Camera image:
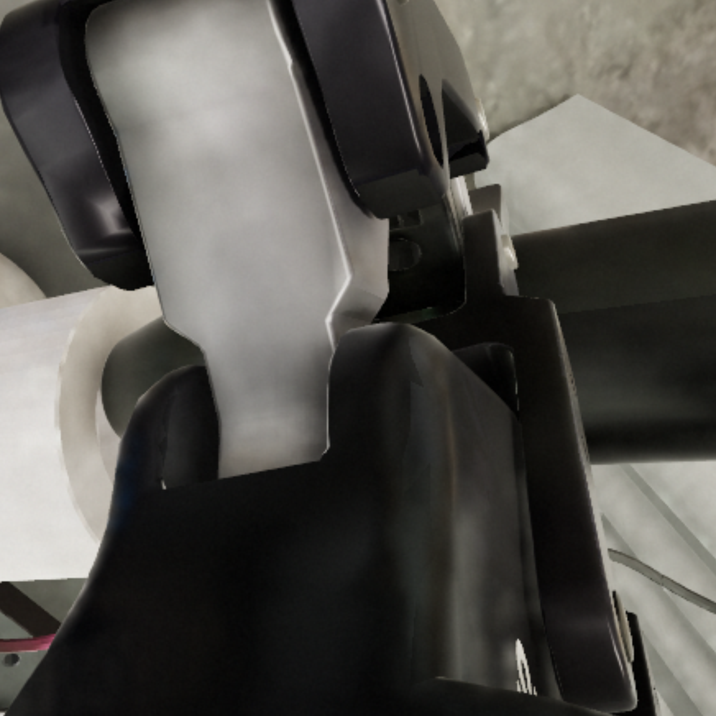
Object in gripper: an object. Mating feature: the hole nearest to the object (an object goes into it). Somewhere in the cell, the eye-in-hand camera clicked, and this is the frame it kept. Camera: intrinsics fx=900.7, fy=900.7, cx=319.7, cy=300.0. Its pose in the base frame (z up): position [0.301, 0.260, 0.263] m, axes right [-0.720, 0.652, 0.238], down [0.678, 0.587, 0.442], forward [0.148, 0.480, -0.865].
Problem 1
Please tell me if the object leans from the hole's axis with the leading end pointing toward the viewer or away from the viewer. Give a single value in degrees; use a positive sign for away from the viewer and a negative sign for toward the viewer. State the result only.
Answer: 5.9
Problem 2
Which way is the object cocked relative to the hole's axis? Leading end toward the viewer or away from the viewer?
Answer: away
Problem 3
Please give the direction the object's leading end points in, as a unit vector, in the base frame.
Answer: [0.78, -0.24, -0.58]
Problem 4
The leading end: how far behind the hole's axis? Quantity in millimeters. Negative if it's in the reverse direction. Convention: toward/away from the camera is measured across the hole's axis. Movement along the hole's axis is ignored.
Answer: -7
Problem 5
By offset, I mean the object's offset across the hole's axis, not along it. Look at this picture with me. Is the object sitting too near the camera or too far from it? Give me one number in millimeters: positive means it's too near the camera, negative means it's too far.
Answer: +7 mm
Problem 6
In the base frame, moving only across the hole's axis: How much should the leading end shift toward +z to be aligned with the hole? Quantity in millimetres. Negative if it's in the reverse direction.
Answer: -1
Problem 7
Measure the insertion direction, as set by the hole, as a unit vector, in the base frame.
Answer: [0.82, -0.30, -0.49]
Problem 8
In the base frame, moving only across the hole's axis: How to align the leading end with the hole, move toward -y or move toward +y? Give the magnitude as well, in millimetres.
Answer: +y, 10 mm
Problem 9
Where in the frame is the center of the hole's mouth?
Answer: (156, 423)
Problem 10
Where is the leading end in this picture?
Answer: (137, 391)
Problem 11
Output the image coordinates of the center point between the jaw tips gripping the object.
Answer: (479, 328)
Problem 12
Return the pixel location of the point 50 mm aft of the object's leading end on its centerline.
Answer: (337, 369)
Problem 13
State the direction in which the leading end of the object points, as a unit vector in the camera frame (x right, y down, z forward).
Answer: [-0.86, 0.13, 0.50]
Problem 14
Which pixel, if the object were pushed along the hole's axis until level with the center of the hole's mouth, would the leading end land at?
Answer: (132, 392)
